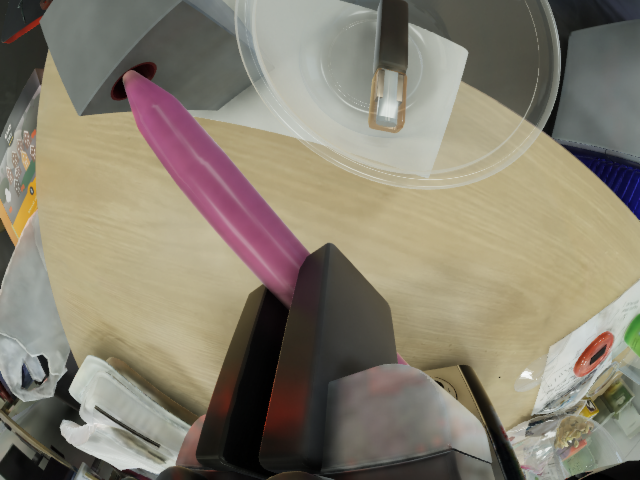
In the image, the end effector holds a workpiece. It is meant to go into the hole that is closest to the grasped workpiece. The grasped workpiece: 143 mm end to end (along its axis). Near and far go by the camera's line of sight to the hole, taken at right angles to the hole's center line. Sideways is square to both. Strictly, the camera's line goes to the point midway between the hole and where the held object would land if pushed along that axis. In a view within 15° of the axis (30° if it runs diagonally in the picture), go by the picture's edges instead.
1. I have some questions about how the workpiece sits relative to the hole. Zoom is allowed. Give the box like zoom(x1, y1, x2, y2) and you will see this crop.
zoom(0, 0, 300, 300)
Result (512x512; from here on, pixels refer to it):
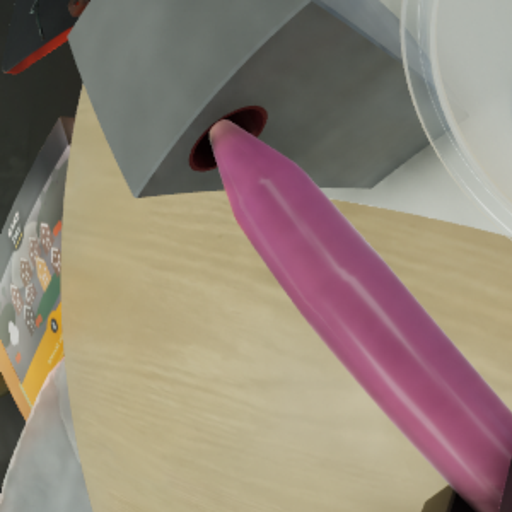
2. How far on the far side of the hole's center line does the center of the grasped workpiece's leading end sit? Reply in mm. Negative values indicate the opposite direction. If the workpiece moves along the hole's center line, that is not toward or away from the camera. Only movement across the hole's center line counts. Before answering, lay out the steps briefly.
Leading end at (217, 126), hole at (228, 139)
Gap along the axis ≈ 2.7 mm
Pushed straight in, it lands at (209, 112)
Its miss has a component of 32.8 px to the near side
Scale that way ≈ 3.48 px/mm
Offset = 32.8 / 3.48 = 9.4 mm
Final answer: -9.4
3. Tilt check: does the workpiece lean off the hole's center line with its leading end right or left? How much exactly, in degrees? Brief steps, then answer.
Leading end at (217, 126)
50 mm back along its center line: (468, 436)
If it were straight, that would be at (436, 449)
The difference has a component of 31.7 px right
At about 8.49 px/mm, that's 31.7 / 8.49 = 3.7 mm
Its rear end leans asin(3.7 / 50) = 4° that way, so its leading end points left
Final answer: 4 degrees left
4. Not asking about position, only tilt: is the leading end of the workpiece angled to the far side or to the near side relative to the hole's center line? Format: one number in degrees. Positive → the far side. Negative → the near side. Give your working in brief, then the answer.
If it were straight, the workpiece would be seen about 59° from end-on
It's seen about 52° from end-on
Its rear end leans 59 - 52 = 7° to the near side, so its leading end points to the far side
Final answer: 7
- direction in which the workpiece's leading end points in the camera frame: [-0.62, -0.75, -0.24]
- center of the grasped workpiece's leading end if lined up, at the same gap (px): (235, 152)
